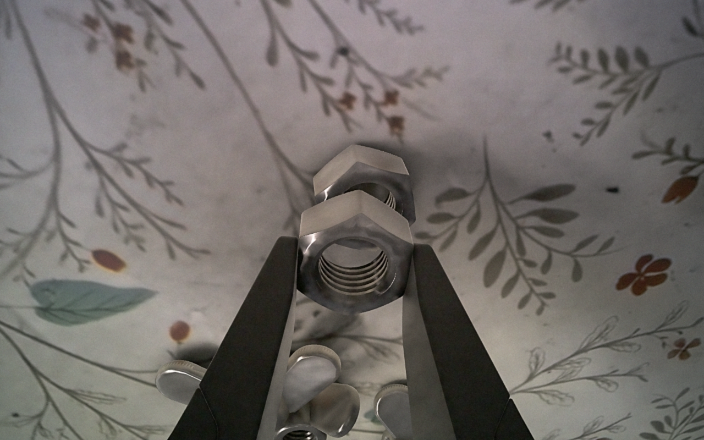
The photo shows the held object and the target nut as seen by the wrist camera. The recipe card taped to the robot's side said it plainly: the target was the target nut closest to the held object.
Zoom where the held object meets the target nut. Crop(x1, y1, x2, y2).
crop(250, 80, 520, 350)
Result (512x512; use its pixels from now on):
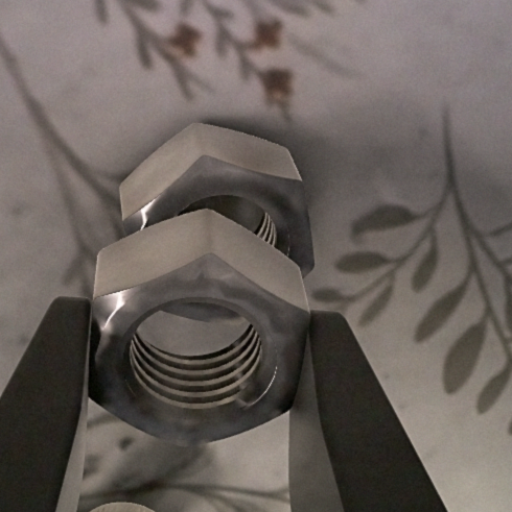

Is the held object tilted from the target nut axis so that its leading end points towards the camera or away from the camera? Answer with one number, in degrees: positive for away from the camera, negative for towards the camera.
2

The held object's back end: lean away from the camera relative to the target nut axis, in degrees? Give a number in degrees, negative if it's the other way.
-2
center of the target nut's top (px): (222, 250)
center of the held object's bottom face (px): (193, 300)
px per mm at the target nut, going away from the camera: 6.6
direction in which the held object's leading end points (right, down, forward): [-0.03, -0.53, 0.85]
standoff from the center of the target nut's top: 10.1 mm
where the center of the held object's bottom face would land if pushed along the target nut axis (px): (184, 255)
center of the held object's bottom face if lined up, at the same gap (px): (234, 295)
